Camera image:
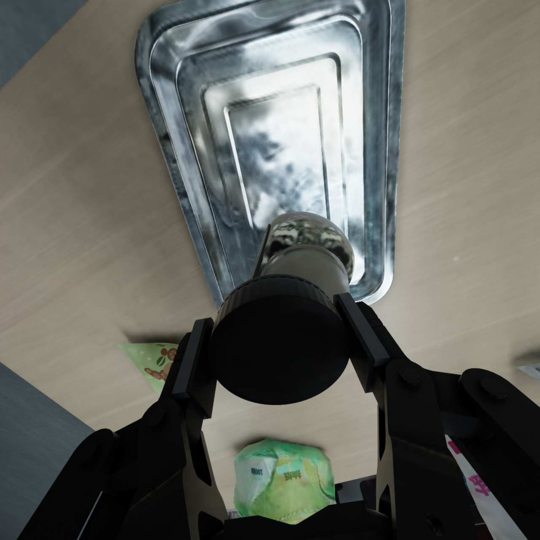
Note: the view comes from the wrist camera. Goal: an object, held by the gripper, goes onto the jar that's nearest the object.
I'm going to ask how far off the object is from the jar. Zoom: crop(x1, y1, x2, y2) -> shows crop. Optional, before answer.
crop(170, 180, 400, 410)
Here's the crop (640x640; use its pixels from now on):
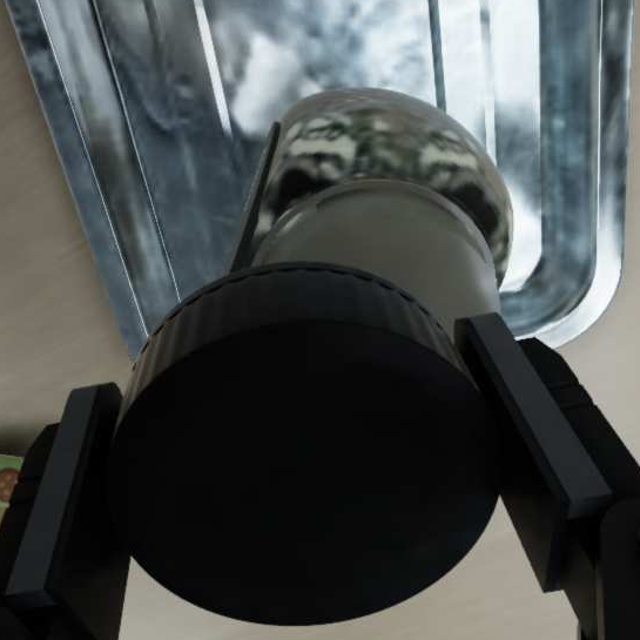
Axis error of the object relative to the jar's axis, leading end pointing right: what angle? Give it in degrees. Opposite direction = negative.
-3
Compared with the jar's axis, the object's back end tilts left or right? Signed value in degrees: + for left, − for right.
-3
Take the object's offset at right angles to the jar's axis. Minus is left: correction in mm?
19 mm
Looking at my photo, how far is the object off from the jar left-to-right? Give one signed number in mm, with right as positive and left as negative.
-19 mm
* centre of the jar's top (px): (378, 328)
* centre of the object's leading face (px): (296, 413)
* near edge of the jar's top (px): (366, 215)
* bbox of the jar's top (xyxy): [258, 215, 499, 425]
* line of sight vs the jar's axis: 32°
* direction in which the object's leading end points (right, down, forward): [-0.04, -0.38, 0.92]
